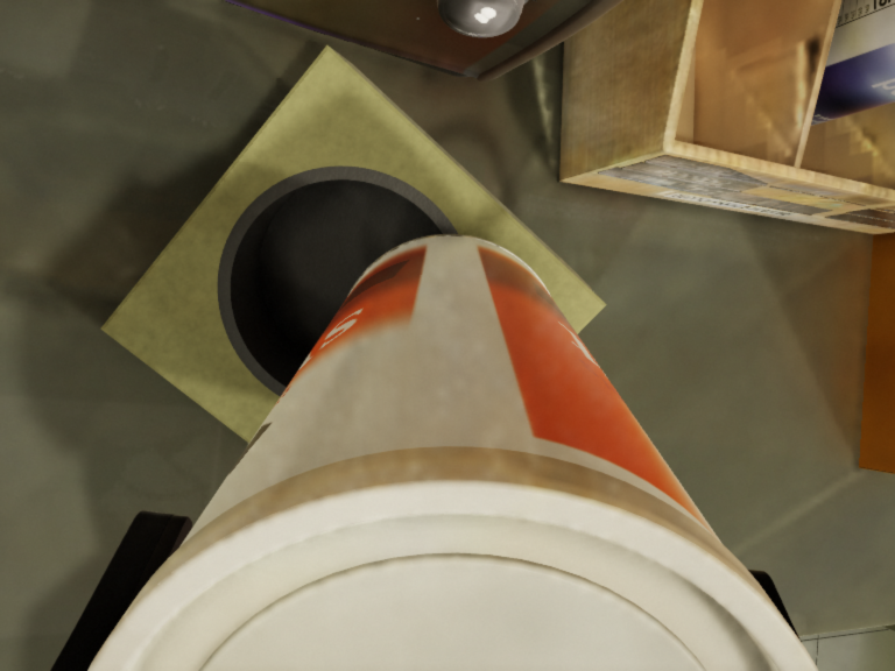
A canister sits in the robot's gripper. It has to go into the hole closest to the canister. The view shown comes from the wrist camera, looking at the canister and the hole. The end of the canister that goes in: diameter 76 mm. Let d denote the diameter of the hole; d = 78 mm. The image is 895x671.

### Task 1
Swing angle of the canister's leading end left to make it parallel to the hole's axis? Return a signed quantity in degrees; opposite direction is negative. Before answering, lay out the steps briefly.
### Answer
Leading end at [449, 345]
50 mm back along its center line: [449, 395]
If it were straight, that would be at [451, 398]
The difference has a component of 2.3 px left
At about 3.65 px/mm, that's 2.3 / 3.65 = 0.6 mm
Its back end leans asin(0.6 / 50) = 1° that way, so its leading end points right
Final answer: 1
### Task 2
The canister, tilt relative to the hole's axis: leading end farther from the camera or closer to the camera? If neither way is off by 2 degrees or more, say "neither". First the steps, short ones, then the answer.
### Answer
Leading end at [449, 345]
50 mm back along its center line: [449, 395]
If it were straight, that would be at [451, 398]
The difference has a component of 3.1 px closer to the camera
At about 3.45 px/mm, that's 3.1 / 3.45 = 0.9 mm
Its back end leans asin(0.9 / 50) = 1° that way, so its leading end points farther from the camera
Final answer: neither
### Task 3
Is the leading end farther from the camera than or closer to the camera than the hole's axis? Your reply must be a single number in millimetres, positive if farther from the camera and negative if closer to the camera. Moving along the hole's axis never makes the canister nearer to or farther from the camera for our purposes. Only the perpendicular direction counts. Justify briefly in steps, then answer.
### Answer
Leading end at [449, 345], hole at [346, 297]
Gap along the axis ≈ 2.5 mm
Pushed straight in, it lands at [449, 343]
Its miss has a component of 21.4 px farther from the camera
Scale that way ≈ 2.83 px/mm
Offset = 21.4 / 2.83 = 7.6 mm
Final answer: 7.6
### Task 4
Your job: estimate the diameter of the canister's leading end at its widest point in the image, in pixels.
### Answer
223 px
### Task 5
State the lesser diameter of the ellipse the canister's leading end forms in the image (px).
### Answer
214 px
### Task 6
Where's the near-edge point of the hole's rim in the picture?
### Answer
[370, 183]
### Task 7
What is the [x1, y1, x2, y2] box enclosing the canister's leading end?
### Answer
[337, 233, 560, 448]
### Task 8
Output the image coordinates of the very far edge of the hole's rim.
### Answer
[324, 402]
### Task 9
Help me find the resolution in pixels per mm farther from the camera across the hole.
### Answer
2.9
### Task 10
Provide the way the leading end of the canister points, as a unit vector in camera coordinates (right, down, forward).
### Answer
[0.00, -0.26, 0.97]
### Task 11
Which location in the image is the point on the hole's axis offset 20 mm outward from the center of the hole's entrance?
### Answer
[338, 312]
